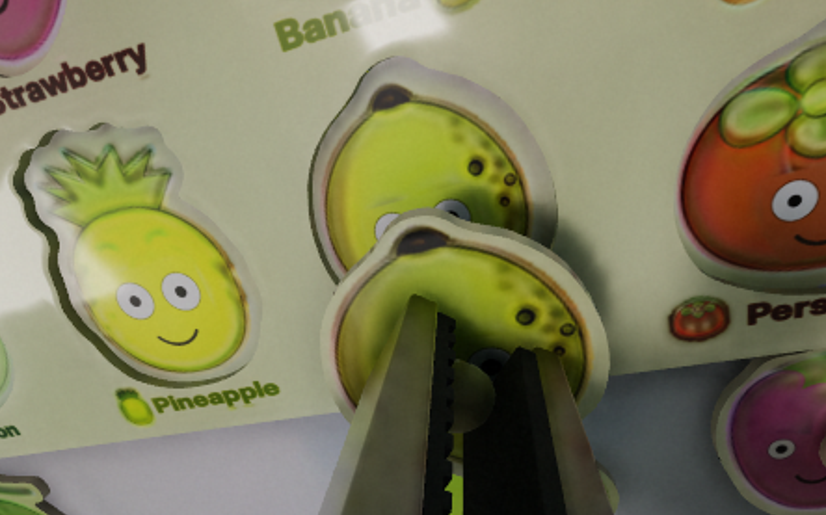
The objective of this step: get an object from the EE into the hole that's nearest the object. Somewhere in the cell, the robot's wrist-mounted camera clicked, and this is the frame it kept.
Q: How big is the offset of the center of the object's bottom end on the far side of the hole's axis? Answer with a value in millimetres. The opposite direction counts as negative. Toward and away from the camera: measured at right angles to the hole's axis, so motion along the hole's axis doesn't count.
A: 16.6
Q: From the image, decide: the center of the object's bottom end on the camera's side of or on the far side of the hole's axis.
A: far side
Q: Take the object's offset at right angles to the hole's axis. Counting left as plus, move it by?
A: 12.7 mm
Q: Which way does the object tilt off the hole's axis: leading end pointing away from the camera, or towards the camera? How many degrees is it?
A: towards, 6 deg
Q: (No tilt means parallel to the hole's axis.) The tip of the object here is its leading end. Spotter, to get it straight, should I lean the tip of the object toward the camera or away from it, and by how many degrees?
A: Away from the camera, 6°
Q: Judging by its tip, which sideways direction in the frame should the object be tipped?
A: Right
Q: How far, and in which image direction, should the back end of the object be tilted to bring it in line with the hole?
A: 5° to the left
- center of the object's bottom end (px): [459, 357]
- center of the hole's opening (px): [428, 214]
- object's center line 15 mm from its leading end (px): [457, 416]
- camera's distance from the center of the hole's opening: 11.1 cm
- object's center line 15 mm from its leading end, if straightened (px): [452, 406]
